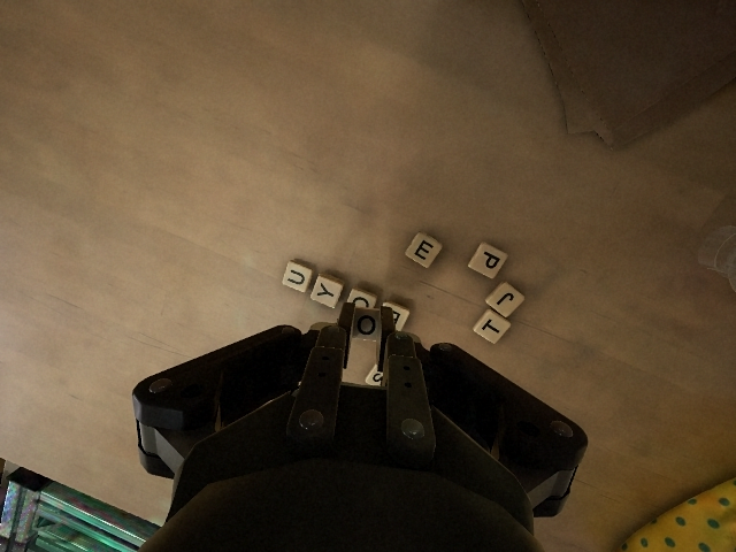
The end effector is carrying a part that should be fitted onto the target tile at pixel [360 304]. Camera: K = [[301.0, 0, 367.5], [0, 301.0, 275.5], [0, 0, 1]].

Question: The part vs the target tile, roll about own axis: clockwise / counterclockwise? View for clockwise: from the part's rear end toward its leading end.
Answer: Counterclockwise

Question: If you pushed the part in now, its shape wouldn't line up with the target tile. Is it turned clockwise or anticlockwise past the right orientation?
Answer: It's turned anticlockwise past it.

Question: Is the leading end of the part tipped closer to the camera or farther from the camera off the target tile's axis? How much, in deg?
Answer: 9° farther

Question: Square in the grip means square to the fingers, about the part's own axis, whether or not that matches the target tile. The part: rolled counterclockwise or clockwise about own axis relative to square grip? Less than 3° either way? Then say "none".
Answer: none

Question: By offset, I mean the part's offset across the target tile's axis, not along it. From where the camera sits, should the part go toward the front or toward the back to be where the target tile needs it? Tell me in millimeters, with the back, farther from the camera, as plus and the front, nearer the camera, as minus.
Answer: +2.6 mm

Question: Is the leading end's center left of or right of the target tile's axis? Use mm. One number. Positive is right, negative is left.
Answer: 7.5

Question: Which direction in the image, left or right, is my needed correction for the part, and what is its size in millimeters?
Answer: Left, 7.5 mm
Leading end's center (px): (366, 322)
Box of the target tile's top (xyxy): [342, 287, 377, 321]
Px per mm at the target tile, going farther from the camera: 1.3
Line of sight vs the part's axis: 15°
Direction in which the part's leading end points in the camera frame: [0.05, -0.11, 0.99]
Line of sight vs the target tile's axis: 22°
